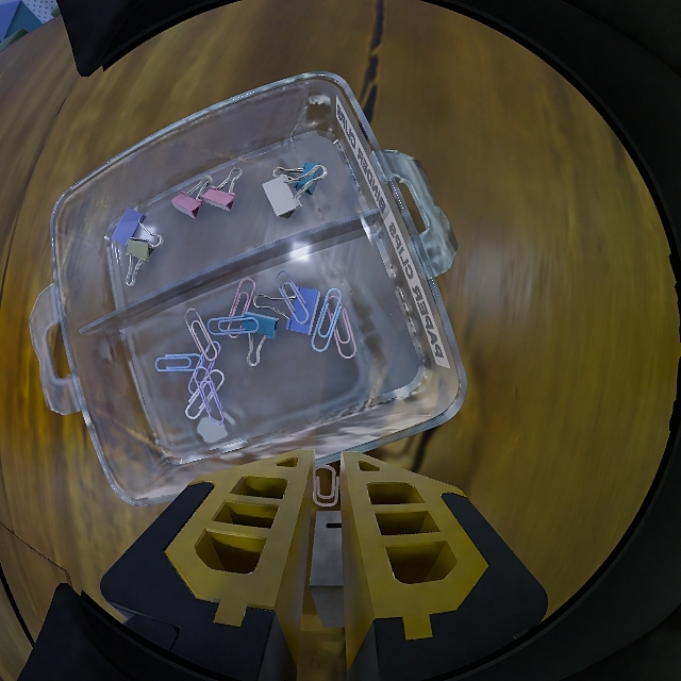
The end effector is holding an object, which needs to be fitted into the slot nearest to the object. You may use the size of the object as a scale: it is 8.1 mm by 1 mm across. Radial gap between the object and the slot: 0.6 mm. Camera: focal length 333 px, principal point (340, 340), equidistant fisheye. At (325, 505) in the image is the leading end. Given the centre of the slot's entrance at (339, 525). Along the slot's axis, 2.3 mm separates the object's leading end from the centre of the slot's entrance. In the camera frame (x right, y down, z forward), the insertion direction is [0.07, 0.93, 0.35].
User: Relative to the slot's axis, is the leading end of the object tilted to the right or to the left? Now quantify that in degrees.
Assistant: 4 degrees left
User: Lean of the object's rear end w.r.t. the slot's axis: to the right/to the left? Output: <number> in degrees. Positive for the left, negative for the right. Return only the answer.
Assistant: -4
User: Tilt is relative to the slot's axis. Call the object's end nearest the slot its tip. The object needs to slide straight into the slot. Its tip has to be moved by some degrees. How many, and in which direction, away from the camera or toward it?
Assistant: 19 degrees, toward the camera.
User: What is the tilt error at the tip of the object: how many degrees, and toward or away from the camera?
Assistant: 19° away from the camera
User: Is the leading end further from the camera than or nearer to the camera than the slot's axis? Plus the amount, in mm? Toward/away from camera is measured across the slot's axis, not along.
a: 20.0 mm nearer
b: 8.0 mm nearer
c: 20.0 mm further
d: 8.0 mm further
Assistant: d
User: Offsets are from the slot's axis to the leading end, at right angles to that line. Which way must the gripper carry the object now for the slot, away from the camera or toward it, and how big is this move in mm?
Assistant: Toward the camera, 8.0 mm.
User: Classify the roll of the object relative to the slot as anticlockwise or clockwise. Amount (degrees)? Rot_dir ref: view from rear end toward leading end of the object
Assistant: 1 degree clockwise
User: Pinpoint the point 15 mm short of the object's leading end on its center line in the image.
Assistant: (325, 487)
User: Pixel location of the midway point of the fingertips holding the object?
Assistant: (326, 462)
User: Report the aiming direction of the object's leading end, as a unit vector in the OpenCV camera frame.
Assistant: [-0.04, 0.78, 0.62]
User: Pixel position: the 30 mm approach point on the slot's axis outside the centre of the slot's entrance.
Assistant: (331, 460)
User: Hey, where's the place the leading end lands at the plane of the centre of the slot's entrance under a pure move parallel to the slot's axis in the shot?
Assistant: (325, 509)
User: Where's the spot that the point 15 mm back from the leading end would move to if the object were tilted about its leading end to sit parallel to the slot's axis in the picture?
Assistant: (320, 475)
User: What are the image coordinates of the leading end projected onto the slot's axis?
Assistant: (338, 521)
